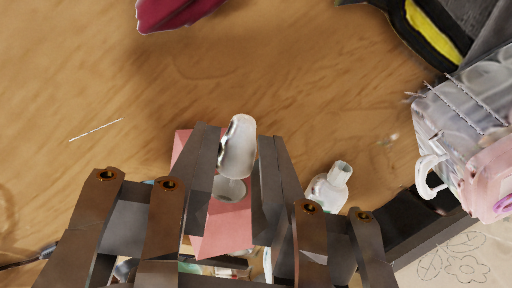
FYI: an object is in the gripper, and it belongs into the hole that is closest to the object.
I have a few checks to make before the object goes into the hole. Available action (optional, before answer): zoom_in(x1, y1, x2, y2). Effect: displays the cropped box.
zoom_in(140, 90, 300, 250)
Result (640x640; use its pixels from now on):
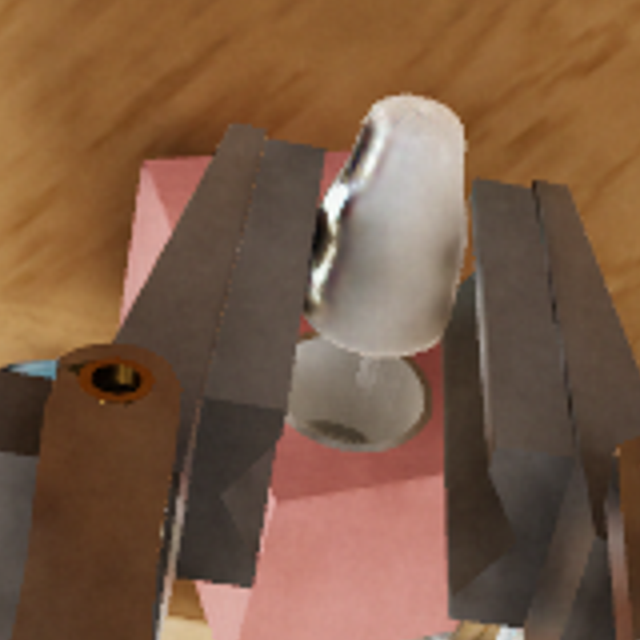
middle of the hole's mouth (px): (350, 387)
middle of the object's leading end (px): (371, 316)
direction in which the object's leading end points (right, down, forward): [-0.24, 0.83, 0.50]
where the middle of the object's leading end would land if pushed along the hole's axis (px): (344, 404)
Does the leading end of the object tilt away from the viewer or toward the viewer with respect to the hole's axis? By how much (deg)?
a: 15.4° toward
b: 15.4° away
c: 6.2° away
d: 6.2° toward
d
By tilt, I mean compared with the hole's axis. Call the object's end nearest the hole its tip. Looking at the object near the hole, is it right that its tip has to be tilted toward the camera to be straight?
No
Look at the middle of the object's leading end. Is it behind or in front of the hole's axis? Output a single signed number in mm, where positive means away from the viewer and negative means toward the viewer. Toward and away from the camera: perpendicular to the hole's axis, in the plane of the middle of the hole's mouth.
-3.3
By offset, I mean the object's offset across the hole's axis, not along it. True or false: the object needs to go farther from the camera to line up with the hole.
True
